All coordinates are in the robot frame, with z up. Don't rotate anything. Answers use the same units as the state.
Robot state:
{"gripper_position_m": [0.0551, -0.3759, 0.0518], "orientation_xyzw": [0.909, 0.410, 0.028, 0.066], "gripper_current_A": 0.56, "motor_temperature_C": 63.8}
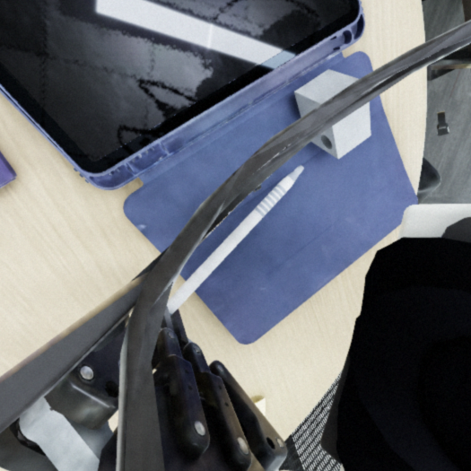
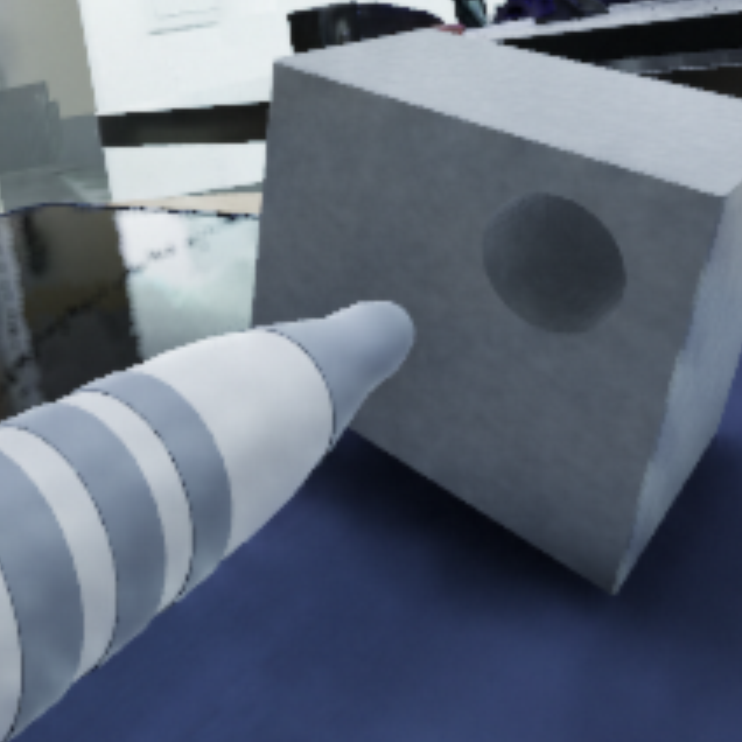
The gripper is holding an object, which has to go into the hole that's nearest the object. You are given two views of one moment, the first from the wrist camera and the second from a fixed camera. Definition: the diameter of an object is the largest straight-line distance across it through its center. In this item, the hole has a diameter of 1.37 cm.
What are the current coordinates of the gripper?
[0.0551, -0.3759, 0.0518]
